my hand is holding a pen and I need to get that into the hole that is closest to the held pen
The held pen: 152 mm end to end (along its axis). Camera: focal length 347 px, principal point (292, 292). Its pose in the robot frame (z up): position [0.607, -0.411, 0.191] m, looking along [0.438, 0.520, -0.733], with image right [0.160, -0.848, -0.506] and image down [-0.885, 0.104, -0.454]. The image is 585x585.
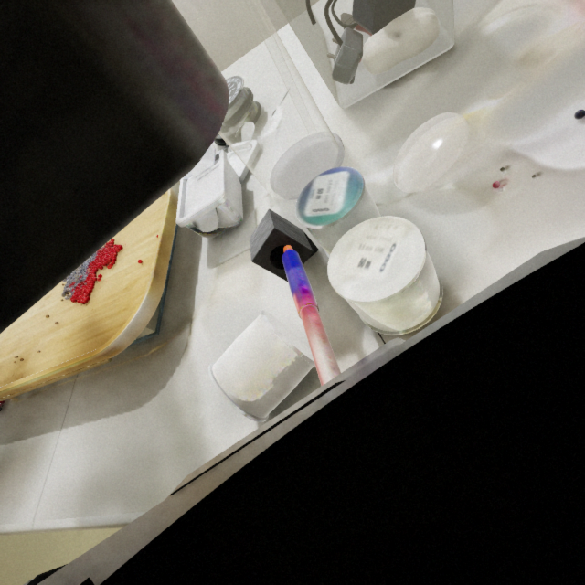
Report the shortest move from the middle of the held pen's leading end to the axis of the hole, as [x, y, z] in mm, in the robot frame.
[-4.8, 4.6, -3.8]

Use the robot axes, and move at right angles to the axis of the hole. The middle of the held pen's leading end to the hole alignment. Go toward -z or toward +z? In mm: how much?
-z, 3.8 mm

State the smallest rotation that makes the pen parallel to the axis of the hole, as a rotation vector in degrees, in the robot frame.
[-2, 5, 1]

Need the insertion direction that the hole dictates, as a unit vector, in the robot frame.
[0.78, 0.51, -0.35]

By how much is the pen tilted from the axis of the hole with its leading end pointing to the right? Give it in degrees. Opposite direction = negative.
-1

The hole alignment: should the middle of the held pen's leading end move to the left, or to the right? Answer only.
left

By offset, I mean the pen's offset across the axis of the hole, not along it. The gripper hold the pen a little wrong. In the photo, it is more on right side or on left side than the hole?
Right side

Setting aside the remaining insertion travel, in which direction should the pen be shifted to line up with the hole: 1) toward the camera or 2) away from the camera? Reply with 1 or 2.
2

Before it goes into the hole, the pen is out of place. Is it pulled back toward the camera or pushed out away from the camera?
Pulled back

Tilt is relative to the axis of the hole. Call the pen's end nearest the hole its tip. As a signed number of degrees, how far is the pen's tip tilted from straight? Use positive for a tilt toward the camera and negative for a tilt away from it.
+5°
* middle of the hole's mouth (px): (282, 257)
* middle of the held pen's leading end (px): (287, 248)
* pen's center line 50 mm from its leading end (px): (303, 295)
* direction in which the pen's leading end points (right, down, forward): [-0.16, -0.55, 0.82]
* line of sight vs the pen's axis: 28°
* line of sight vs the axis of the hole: 24°
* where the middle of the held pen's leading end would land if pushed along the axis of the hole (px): (287, 246)
